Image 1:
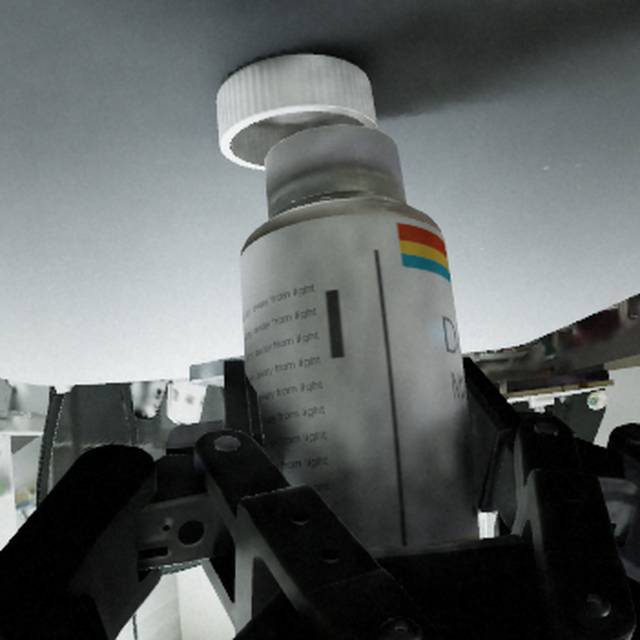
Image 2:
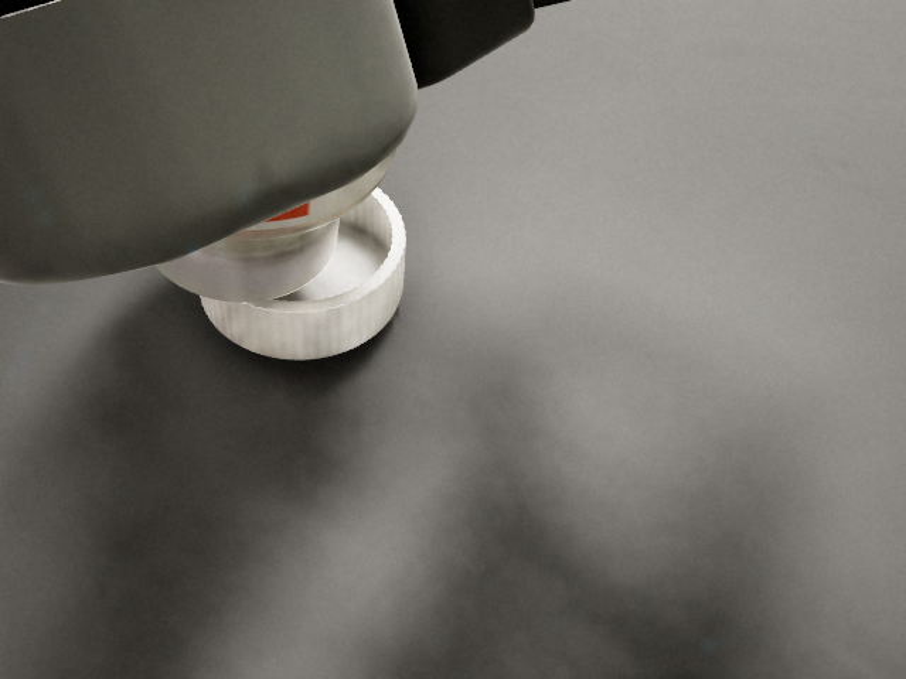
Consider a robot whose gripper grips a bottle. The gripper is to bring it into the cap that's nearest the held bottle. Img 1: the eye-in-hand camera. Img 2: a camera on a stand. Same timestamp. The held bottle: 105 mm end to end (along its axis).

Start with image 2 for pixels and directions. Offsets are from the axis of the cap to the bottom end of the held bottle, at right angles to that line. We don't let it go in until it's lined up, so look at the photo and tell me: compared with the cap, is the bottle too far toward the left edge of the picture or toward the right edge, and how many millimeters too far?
Toward the left edge, 10.4 mm

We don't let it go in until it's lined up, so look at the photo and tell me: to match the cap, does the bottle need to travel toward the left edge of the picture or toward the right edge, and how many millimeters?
Toward the right edge, 10.4 mm

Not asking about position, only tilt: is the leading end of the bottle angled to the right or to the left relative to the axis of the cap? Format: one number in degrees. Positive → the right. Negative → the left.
-5.3

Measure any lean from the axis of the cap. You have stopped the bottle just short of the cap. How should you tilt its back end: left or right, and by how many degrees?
Left, 5.3°

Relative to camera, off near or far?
Near

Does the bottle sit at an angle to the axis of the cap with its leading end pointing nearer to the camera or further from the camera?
Further

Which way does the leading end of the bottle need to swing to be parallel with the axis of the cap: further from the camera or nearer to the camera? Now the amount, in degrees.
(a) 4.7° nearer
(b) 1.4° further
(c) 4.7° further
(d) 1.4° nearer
a
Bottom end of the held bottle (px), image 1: (331, 160)
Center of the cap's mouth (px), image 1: (299, 141)
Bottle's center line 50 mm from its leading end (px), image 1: (352, 350)
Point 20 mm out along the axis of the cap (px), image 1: (307, 217)
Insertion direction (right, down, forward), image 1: [-0.07, -0.98, 0.21]
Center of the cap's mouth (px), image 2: (299, 232)
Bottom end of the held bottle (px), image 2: (241, 226)
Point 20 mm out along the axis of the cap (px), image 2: (294, 146)
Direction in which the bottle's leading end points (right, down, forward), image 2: [-0.19, 0.58, 0.79]
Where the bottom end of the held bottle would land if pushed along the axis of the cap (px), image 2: (242, 239)
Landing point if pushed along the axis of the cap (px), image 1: (330, 149)
